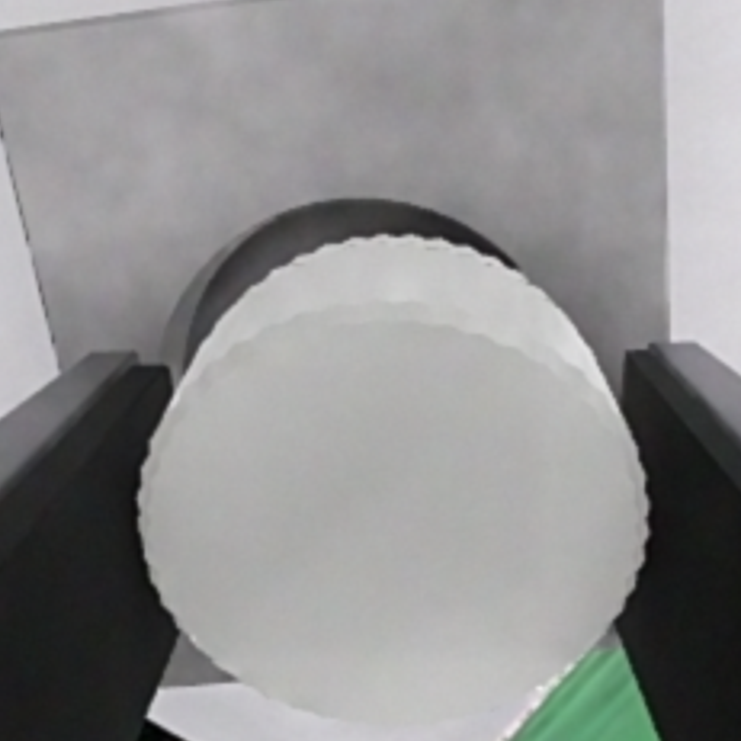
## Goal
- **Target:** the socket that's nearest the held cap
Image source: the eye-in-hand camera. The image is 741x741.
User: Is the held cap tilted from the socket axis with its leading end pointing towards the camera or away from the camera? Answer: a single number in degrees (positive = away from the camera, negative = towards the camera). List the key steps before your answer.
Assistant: If it were straight, the held cap would be seen about 18° from end-on
It's seen about 28° from end-on
Its back end leans 28 - 18 = 10° away from the camera, so its leading end points towards the camera
Answer: -10

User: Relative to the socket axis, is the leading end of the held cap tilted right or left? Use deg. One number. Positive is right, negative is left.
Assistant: -2

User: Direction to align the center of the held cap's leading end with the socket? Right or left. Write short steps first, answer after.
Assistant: Leading end at (395, 435), socket at (362, 416)
Gap along the axis ≈ 5.4 mm
Pushed straight in, it lands at (397, 418)
Its miss has a component of 34.3 px right
Scale that way ≈ 9.9 px/mm
Offset = 34.3 / 9.9 = 3.5 mm
Answer: left
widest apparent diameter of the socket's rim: 423 px
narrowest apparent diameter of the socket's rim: 403 px
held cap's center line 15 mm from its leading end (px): (393, 524)
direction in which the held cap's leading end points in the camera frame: [0.01, -0.46, 0.89]
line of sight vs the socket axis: 17 degrees
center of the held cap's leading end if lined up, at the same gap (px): (358, 433)
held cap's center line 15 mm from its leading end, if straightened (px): (389, 495)
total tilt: 10 degrees
